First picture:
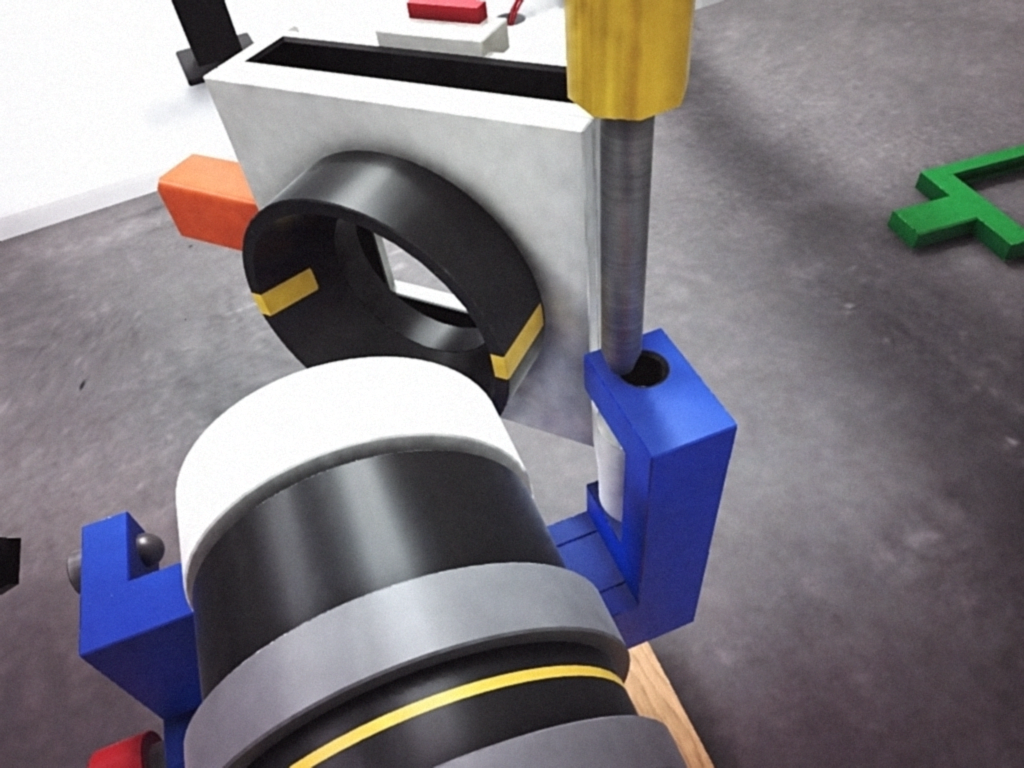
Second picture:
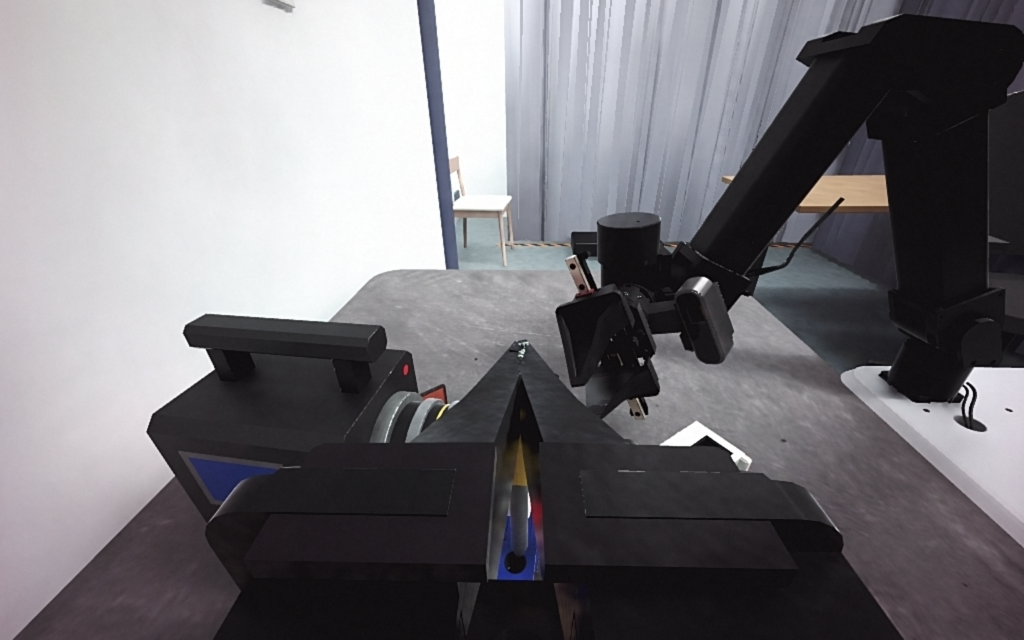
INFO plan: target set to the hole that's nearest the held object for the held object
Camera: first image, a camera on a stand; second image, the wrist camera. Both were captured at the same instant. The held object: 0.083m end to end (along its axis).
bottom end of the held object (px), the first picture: [620, 367]
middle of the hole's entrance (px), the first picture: [643, 368]
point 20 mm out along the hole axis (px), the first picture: [649, 283]
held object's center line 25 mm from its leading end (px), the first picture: [623, 255]
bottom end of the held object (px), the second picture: [519, 551]
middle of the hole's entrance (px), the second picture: [515, 562]
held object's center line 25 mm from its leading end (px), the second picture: [519, 514]
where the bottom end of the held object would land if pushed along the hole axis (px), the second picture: [519, 553]
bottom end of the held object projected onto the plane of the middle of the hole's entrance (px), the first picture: [620, 371]

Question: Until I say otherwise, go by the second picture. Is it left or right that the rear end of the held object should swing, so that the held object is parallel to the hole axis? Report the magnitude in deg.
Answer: 0.3° left

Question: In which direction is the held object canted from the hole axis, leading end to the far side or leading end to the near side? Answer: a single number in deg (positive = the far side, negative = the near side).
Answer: -0.3

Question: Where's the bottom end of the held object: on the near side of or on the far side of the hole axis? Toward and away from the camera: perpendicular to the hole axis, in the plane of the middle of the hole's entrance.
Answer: far side

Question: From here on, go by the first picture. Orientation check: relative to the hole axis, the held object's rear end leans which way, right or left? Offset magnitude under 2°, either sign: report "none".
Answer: none
